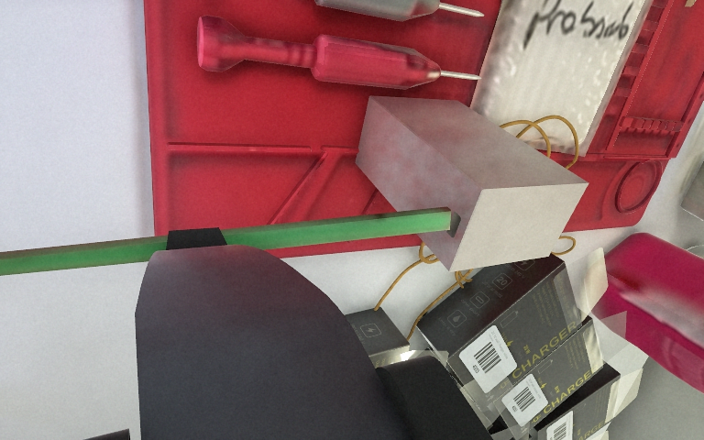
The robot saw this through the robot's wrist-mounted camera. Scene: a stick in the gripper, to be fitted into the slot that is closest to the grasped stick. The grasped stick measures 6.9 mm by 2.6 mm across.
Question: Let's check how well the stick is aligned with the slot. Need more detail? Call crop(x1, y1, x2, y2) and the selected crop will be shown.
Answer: crop(340, 120, 510, 290)
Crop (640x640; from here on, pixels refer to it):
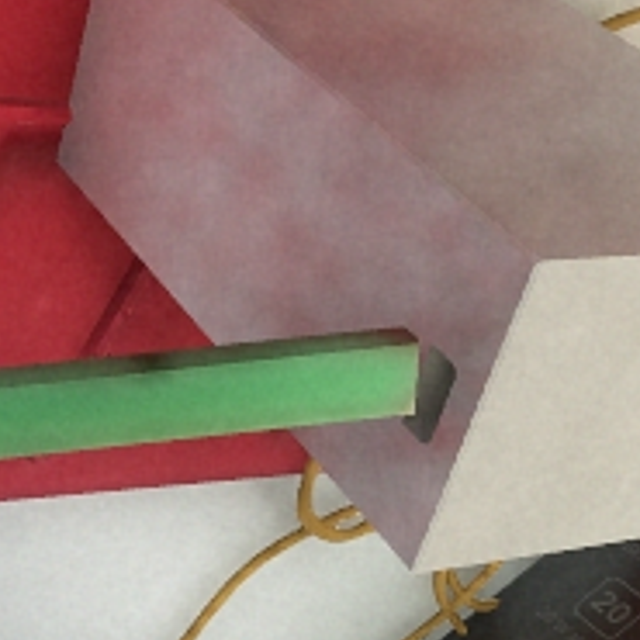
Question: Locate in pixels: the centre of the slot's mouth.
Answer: [429, 396]
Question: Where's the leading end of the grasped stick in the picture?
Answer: [418, 375]
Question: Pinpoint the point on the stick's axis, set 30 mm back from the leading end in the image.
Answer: [80, 409]
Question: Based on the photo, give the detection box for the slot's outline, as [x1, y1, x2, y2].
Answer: [401, 342, 459, 449]
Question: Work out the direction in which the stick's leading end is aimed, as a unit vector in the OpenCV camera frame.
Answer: [0.90, -0.08, 0.43]
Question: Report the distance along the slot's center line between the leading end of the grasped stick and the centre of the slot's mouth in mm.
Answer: 5.3 mm
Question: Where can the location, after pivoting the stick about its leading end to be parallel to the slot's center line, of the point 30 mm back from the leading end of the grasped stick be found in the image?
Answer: [80, 407]
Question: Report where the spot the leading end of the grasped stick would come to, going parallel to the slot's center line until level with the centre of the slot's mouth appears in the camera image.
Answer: [470, 370]
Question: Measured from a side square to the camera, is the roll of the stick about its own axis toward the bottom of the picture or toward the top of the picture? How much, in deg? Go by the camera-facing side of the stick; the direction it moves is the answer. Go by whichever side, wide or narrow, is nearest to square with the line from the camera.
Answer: Down, 33 degrees
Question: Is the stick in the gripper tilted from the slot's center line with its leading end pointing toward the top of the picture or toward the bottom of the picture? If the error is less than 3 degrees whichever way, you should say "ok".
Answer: ok
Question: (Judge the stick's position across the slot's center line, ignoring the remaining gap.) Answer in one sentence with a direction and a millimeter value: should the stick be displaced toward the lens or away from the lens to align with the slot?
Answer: It should be displaced 5.4 mm away from the lens.
